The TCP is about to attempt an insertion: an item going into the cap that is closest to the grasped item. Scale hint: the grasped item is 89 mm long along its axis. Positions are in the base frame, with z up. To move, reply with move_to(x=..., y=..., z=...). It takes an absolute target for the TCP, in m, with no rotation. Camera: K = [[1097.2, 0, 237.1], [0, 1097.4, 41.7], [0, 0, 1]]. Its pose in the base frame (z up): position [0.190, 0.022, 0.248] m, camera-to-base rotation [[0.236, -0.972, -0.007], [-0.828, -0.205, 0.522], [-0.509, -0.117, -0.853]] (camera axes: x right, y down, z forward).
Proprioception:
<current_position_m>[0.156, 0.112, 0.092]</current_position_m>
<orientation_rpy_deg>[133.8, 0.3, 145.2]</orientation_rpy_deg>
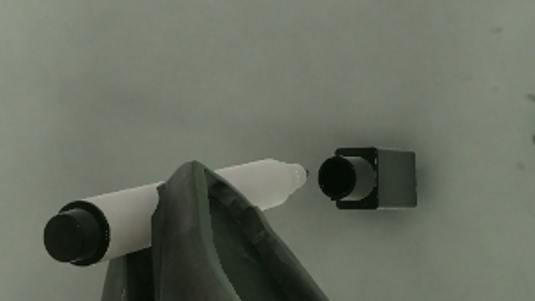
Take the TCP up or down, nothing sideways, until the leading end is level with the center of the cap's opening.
move_to(x=0.156, y=0.112, z=0.083)
